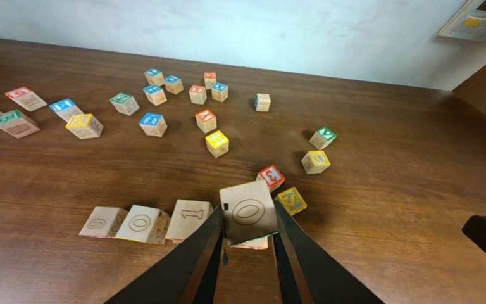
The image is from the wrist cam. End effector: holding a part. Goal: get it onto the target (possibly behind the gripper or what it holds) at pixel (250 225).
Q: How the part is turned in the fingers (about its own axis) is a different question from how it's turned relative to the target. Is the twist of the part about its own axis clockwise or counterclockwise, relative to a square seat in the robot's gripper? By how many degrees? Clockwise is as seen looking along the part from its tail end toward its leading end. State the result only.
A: counterclockwise, 15°
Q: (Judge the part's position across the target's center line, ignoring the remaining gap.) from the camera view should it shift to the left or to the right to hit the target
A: to the right
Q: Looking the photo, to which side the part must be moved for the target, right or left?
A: Right
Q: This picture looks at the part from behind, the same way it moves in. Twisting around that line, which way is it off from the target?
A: Counterclockwise.
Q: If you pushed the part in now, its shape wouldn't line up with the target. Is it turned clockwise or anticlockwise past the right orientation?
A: It's turned anticlockwise past it.
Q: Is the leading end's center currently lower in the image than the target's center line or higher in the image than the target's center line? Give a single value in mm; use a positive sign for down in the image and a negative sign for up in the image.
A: -2.6
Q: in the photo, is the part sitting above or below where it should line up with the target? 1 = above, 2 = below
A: 1
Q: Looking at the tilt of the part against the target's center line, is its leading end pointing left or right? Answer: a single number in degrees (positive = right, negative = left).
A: +5
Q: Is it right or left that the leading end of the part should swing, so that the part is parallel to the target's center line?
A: left
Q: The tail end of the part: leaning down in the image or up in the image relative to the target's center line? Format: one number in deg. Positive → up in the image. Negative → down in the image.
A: -2
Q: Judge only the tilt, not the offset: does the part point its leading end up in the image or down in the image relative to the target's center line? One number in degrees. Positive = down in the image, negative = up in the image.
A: -2
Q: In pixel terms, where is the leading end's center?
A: [247, 217]
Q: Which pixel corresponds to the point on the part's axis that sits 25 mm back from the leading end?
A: [248, 210]
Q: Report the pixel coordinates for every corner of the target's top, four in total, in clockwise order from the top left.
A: [234, 205], [266, 208], [267, 248], [230, 245]
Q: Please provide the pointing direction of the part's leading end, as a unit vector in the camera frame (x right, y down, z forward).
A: [0.01, 0.55, 0.83]
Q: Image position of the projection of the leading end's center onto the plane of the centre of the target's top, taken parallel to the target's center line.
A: [245, 222]
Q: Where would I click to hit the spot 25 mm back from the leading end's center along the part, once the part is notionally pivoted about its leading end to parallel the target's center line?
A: [252, 208]
